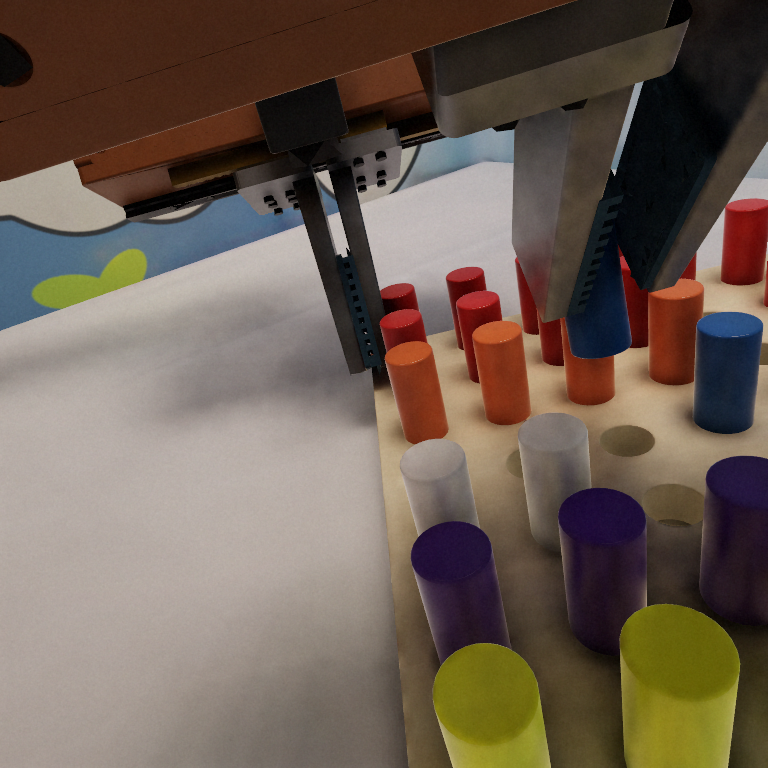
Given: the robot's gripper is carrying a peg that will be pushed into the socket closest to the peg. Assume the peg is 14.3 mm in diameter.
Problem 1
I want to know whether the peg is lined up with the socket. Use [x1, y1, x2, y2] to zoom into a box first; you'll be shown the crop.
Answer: [448, 250, 768, 570]
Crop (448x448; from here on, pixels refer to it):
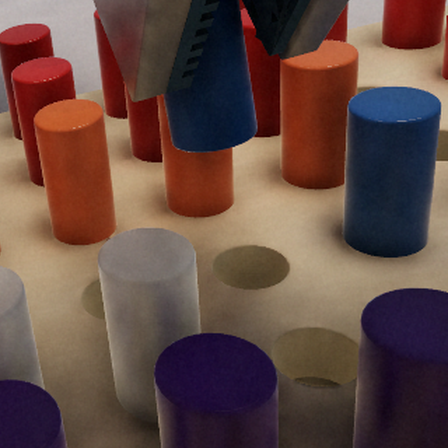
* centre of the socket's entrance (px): (249, 265)
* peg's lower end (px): (214, 137)
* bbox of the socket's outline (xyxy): [211, 244, 288, 288]
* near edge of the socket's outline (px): (251, 288)
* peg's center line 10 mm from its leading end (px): (205, 84)
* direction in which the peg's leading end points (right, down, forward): [0.28, 0.91, 0.32]
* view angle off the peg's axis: 70°
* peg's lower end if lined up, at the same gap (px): (246, 128)
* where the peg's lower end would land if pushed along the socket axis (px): (221, 274)
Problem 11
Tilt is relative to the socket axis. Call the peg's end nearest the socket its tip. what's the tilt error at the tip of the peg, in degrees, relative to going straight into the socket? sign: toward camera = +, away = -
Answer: +8°
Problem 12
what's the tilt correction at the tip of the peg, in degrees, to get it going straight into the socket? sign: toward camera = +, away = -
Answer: -8°
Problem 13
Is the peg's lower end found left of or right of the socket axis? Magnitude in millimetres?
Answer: 5.3 mm left
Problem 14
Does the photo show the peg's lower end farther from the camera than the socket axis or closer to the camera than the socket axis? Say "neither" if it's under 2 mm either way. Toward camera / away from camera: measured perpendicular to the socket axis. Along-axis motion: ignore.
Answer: closer
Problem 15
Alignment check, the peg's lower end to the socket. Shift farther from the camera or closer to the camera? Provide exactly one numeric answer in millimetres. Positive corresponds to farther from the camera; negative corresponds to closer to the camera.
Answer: 2.8
